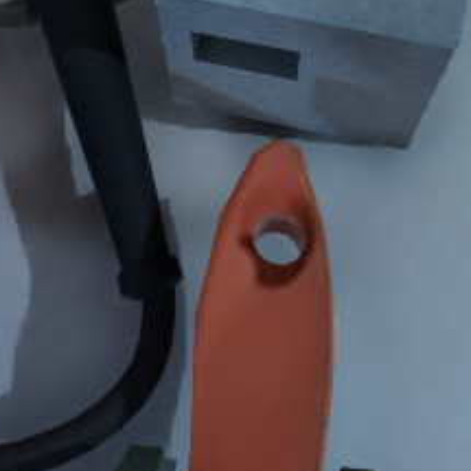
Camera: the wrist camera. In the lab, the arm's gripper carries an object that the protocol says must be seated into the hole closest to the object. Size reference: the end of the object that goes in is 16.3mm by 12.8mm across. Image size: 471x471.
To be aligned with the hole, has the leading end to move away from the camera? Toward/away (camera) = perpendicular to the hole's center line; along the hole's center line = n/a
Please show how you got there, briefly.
Leading end at (281, 151), hole at (245, 56)
Gap along the axis ≈ 14.7 mm
Pushed straight in, it lands at (299, 64)
Its miss has a component of 4.0 px towards the camera
Scale that way ≈ 2.02 px/mm
Offset = 4.0 / 2.02 = 2.0 mm
Final answer: yes

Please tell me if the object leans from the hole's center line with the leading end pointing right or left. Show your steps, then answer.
Leading end at (281, 151)
30 mm back along its center line: (256, 348)
If it were straight, that would be at (240, 347)
The difference has a component of 15.2 px right
At about 6.89 px/mm, that's 15.2 / 6.89 = 2.2 mm
Its tail end leans asin(2.2 / 30) = 4° that way, so its leading end points left
Final answer: left
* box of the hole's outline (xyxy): [190, 30, 300, 80]
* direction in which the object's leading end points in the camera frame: [0.13, -0.89, 0.44]
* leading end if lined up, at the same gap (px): (225, 142)
